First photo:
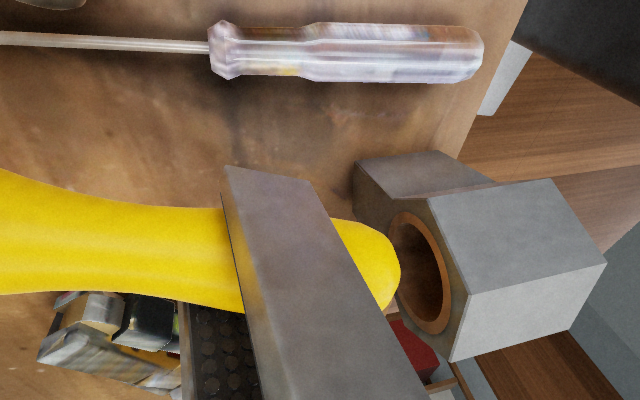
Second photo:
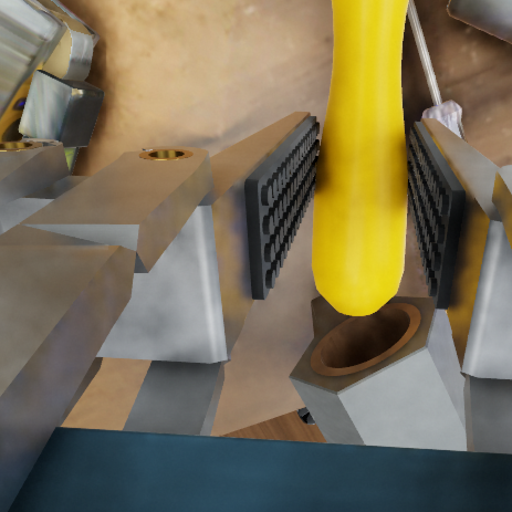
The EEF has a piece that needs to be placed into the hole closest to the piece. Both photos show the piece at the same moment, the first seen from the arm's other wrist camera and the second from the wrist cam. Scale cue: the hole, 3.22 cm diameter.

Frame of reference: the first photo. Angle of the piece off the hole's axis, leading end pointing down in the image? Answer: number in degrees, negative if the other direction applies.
+12
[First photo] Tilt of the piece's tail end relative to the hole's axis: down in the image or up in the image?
Up
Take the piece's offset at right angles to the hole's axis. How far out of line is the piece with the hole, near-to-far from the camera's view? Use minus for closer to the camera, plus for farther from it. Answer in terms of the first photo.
-1 mm
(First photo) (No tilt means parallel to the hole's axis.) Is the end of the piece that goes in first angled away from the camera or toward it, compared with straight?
away
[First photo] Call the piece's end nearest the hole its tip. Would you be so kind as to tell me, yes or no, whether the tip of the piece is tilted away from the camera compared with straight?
Yes
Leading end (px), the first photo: [384, 272]
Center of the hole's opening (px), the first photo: [413, 271]
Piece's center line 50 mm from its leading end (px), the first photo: [230, 258]
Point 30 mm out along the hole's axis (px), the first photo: [326, 289]
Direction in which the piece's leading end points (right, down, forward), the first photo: [0.85, 0.18, 0.50]
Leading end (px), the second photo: [356, 306]
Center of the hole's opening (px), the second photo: [364, 336]
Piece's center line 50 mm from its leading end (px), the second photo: [361, 145]
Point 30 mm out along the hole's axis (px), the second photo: [324, 256]
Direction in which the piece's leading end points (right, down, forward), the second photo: [-0.03, 0.93, 0.36]
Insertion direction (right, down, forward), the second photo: [0.42, 0.86, 0.31]
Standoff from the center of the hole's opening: 11 mm
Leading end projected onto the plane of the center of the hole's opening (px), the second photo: [369, 333]
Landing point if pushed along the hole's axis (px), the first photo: [414, 266]
